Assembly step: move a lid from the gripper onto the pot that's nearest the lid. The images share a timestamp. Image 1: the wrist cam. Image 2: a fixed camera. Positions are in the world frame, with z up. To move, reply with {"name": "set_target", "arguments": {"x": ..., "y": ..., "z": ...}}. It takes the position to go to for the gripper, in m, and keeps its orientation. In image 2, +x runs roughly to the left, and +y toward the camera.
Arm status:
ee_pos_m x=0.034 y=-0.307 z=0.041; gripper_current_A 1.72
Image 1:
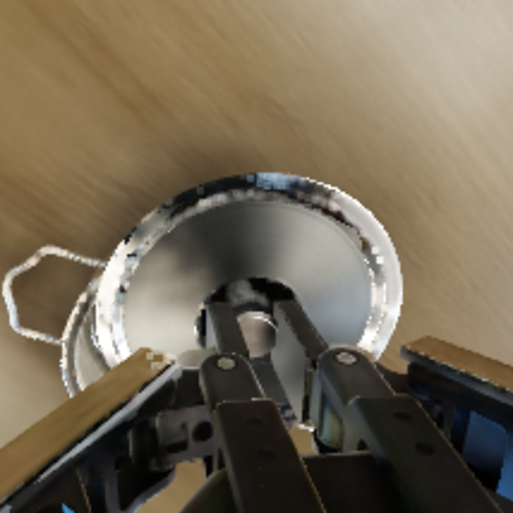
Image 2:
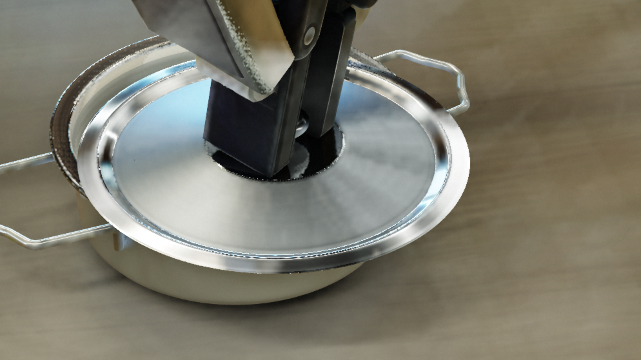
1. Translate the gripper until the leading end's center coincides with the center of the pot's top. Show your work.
Now at x=0.034 y=-0.307 z=0.041
Move by x=0.011 y=-0.023 z=-0.004
x: 0.034 + 0.011 = 0.045
y: -0.307 - 0.023 = -0.330
z: 0.041 - 0.004 = 0.037
=> {"name": "set_target", "arguments": {"x": 0.045, "y": -0.330, "z": 0.037}}

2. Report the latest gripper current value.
1.72 A

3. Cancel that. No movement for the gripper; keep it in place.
{"name": "set_target", "arguments": {"x": 0.034, "y": -0.307, "z": 0.041}}
